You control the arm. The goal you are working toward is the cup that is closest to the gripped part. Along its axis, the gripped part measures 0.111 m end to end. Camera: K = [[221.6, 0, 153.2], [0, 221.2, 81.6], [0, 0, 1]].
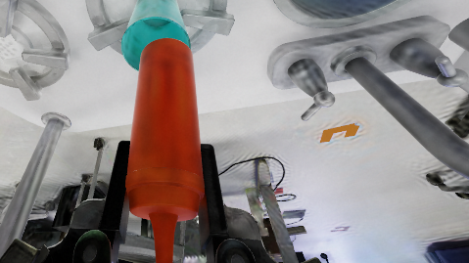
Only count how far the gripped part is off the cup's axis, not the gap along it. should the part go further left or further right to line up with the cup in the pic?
further left
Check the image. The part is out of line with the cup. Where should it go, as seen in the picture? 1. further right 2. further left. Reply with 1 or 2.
2
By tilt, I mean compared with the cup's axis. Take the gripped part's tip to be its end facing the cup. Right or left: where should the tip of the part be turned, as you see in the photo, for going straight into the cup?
left
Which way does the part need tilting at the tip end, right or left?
Left
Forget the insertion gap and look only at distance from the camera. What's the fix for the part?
Move it toward the camera.
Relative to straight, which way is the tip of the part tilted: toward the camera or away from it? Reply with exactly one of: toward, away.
toward
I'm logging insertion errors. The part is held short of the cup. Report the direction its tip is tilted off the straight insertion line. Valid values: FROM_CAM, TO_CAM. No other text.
TO_CAM
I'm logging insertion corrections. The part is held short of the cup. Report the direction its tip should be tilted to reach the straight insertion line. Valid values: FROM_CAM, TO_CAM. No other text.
FROM_CAM
